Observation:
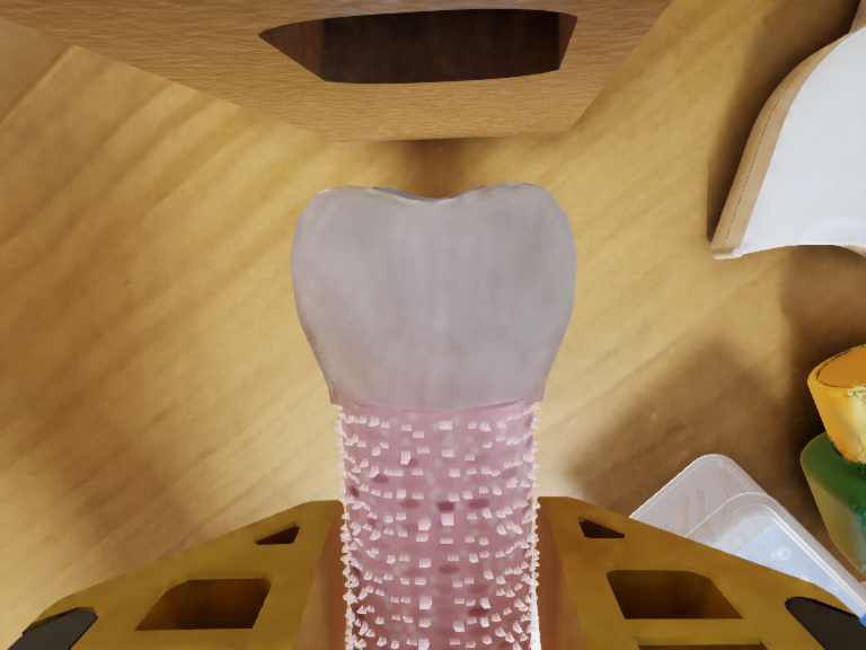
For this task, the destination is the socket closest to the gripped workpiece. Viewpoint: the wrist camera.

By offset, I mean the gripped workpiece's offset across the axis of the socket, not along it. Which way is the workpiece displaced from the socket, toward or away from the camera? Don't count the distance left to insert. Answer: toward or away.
away

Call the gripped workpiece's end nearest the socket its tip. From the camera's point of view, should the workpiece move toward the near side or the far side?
Toward the near side.
